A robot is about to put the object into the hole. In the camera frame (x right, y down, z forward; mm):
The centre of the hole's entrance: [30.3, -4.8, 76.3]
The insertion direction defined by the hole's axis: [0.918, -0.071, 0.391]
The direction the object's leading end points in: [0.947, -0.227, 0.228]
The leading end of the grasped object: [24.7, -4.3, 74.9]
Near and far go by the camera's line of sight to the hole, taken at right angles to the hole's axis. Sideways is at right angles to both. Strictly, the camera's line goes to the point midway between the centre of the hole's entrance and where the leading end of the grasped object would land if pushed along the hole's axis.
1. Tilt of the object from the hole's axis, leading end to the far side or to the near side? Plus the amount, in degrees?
near side, 9.3°
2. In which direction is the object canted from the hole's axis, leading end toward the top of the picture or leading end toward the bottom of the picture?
up
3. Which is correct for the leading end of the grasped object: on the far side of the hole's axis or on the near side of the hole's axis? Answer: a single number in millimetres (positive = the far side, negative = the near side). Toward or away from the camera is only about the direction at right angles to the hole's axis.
+1
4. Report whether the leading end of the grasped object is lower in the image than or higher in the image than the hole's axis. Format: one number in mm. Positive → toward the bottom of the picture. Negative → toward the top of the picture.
0
